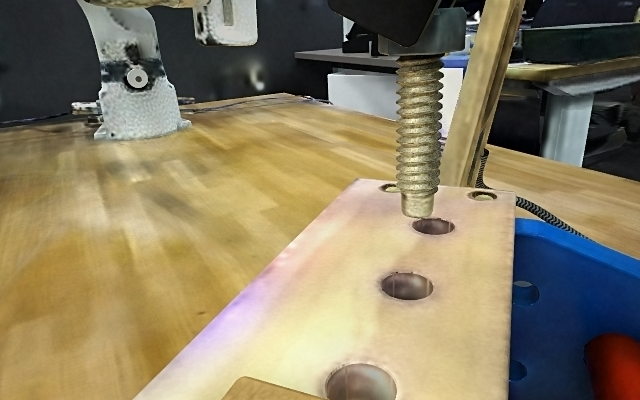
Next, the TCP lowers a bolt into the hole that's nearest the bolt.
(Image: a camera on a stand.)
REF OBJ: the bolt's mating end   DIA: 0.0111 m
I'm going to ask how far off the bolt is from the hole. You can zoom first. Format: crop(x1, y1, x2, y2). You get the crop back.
crop(260, 60, 600, 400)
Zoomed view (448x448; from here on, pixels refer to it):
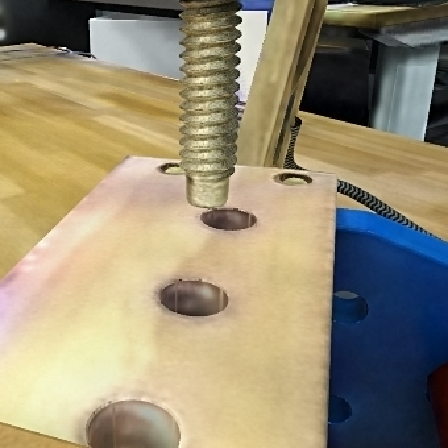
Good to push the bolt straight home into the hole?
No. Shift the bolt 2.1 mm left and 5.4 mm closer to the camera. Then push it straight in.
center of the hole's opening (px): (193, 296)
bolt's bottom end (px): (206, 201)
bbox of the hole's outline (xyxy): [160, 279, 228, 315]
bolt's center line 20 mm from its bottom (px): (208, 106)
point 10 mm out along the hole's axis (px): (194, 254)
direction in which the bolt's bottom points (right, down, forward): [0.06, 0.93, 0.37]
